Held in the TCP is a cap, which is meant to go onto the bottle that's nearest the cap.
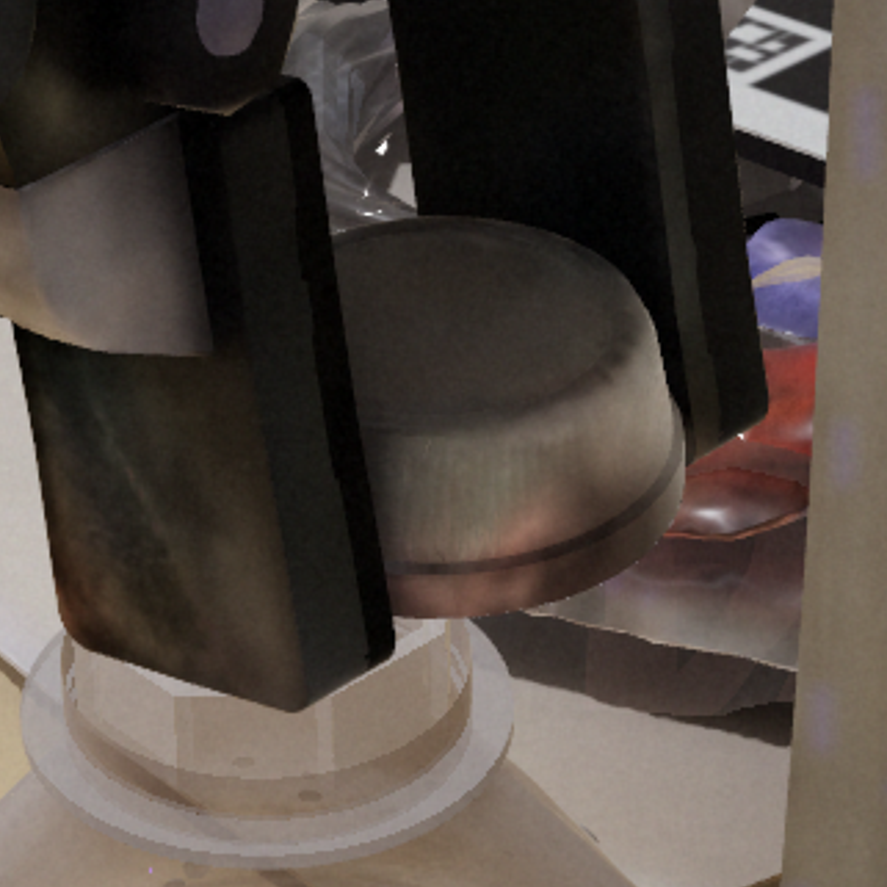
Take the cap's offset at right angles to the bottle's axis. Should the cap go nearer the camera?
No

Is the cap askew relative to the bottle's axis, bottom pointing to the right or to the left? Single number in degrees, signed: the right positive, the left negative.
1

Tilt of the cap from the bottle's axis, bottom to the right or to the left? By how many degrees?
right, 1°

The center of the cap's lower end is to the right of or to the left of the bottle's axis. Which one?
right

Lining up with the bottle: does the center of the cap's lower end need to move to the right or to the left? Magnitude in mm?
left, 11.0 mm

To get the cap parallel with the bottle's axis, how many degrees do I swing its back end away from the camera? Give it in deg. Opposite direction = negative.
-1
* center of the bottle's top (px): (263, 584)
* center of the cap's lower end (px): (440, 479)
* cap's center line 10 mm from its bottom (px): (436, 338)
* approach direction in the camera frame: [0.04, 0.86, 0.51]
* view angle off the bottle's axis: 55°
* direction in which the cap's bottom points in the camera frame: [0.06, 0.87, 0.50]
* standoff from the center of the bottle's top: 8.7 mm
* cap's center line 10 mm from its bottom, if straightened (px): (439, 339)
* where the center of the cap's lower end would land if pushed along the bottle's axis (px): (442, 596)
